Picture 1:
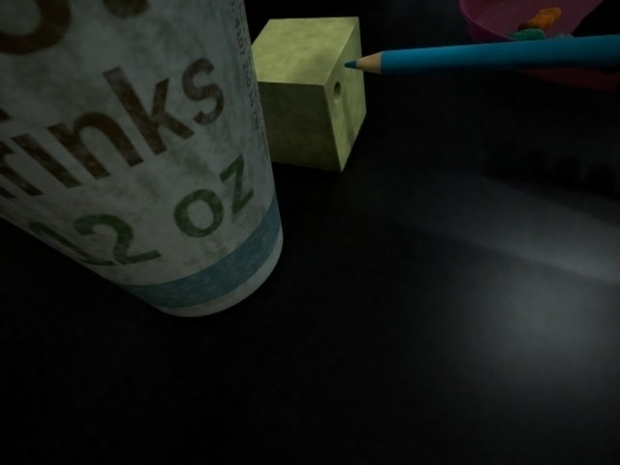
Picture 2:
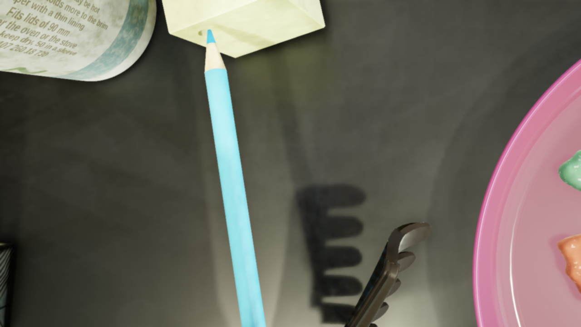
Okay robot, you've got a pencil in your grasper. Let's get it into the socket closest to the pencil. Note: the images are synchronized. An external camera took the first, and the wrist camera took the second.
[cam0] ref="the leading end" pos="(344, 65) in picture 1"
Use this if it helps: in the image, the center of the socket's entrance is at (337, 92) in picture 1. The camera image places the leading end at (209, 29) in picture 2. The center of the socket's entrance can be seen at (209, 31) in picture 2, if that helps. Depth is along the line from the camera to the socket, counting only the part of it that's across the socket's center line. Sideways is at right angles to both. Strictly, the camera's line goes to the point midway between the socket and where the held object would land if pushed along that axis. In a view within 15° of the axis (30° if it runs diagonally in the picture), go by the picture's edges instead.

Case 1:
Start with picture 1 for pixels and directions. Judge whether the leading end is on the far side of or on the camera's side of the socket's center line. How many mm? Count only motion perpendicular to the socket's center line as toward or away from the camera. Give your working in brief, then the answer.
Picture 1: leading end at (344, 65), socket at (337, 92)
Picture 2: leading end at (209, 29), socket at (209, 31)
Let g be the gap along the axis, d the offset away from picture 1's camera, and s the offset downward in picture 1
s ≈ -9.2 mm
In picture 1 it looks 1.8 mm out along the axis: 0.94 g + 0.34 d + 0.01 s = 1.8
In picture 2 it looks 0.2 mm across the axis (right is positive): 0.98 d - 0.17 s = 0.2
Solving: g = 2.5 mm, d = -1.4 mm
Answer: 1.4 mm to the camera's side

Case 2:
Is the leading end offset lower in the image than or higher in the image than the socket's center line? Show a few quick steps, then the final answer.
Leading end at (344, 65), socket at (337, 92)
Gap along the axis ≈ 2.5 mm
Pushed straight in, it lands at (337, 64)
Its miss has a component of 27.3 px up in the image
Scale that way ≈ 2.97 px/mm
Offset = 27.3 / 2.97 = 9.2 mm
Answer: Higher

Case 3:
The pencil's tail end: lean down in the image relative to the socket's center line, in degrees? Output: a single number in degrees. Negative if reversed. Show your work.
Leading end at (344, 65)
50 mm back along its center line: (501, 56)
If it were straight, that would be at (498, 69)
The difference has a component of 12.8 px up in the image
At about 3.93 px/mm, that's 12.8 / 3.93 = 3.3 mm
Its tail end leans asin(3.3 / 50) = 4° that way, so its leading end points down in the image
Answer: -4

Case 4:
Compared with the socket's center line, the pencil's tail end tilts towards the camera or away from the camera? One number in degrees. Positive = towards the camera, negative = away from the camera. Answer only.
+4

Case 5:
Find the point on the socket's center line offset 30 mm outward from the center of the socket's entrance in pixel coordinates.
(417, 97)

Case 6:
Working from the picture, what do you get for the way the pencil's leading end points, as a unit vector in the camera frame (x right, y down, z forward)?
[-0.88, -0.19, 0.44]

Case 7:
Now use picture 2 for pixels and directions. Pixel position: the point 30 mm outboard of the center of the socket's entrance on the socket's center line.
(227, 116)

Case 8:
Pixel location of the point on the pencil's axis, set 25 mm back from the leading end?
(220, 103)

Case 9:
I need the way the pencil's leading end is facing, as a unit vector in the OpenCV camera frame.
[-0.16, -0.98, 0.13]

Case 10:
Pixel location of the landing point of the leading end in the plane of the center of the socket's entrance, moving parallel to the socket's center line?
(207, 21)

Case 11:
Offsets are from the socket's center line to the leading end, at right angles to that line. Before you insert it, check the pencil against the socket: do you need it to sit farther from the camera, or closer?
Farther

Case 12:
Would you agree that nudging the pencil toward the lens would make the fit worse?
Yes
